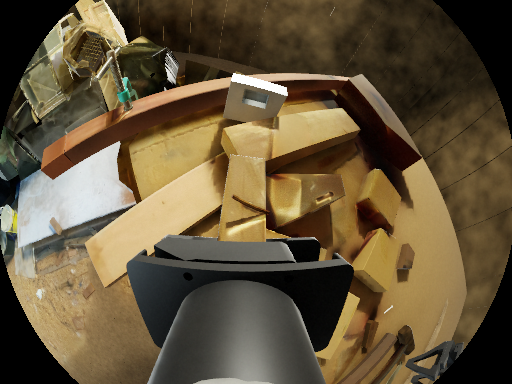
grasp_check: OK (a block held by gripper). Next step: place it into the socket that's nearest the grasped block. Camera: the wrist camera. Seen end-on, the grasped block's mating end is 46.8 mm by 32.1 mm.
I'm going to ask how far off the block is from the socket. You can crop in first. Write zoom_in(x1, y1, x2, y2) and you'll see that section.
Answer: zoom_in(140, 60, 380, 300)
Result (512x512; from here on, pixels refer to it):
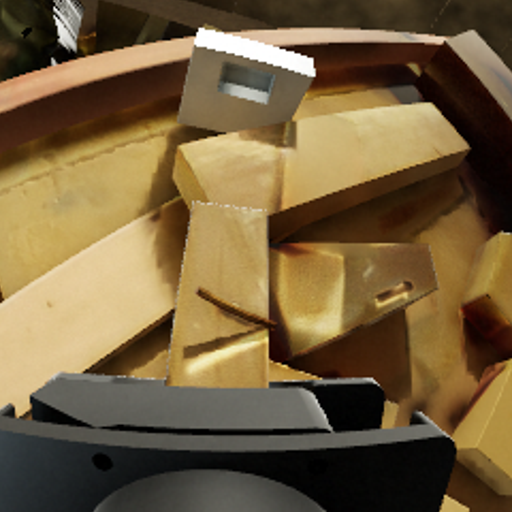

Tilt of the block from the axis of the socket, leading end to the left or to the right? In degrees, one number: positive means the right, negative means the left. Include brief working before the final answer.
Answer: Leading end at [230, 224]
50 mm back along its center line: [223, 291]
If it were straight, that would be at [222, 301]
The difference has a component of 0.0 px to the left
At about 1.85 px/mm, that's 0.0 / 1.85 = 0.0 mm
Its back end leans asin(0.0 / 50) = 0° that way
So: 0

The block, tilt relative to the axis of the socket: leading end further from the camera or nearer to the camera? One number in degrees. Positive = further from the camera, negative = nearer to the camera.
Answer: 13

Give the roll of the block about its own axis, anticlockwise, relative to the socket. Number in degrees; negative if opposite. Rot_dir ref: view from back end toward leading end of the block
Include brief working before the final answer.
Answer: Across its leading end, its midline runs from [193, 219] to [267, 228]
Matched to the socket, that would run from [193, 215] to [265, 232]
So it's rolled about 9° anticlockwise
So: 9
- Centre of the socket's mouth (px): [246, 83]
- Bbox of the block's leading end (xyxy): [193, 200, 266, 245]
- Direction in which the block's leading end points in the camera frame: [0.04, -0.80, 0.59]

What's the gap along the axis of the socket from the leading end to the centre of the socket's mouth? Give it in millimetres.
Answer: Hard to tell from this far: about 116 to 150 mm. A closer look would settle it.
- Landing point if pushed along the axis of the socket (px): [246, 83]
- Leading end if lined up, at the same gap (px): [230, 224]
